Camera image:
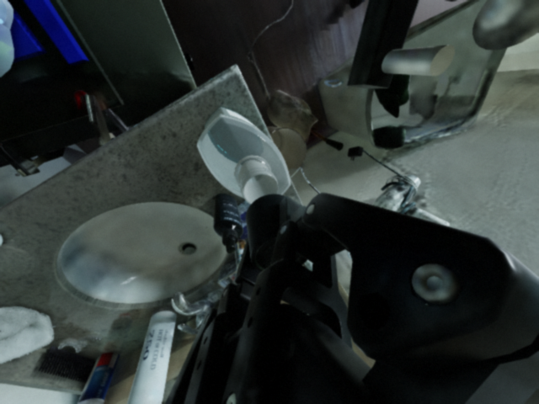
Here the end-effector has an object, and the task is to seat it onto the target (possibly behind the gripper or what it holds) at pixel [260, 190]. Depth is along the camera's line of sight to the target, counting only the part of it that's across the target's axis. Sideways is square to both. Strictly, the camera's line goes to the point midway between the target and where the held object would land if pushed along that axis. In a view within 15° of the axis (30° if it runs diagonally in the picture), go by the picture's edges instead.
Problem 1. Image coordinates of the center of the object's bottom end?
(271, 215)

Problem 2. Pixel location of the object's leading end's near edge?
(261, 196)

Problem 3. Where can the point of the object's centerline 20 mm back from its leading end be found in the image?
(276, 232)

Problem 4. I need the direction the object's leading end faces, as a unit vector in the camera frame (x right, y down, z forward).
[-0.17, -0.57, 0.80]

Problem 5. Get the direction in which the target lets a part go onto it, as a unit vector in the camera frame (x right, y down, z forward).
[-0.26, -0.49, 0.83]

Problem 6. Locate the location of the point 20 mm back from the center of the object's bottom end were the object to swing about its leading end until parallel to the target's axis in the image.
(278, 230)

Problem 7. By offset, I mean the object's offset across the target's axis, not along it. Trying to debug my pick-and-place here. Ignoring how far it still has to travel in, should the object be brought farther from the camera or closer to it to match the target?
Closer

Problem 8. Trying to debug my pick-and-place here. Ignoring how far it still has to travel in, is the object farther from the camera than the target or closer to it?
Farther

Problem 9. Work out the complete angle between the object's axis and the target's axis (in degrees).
7 deg
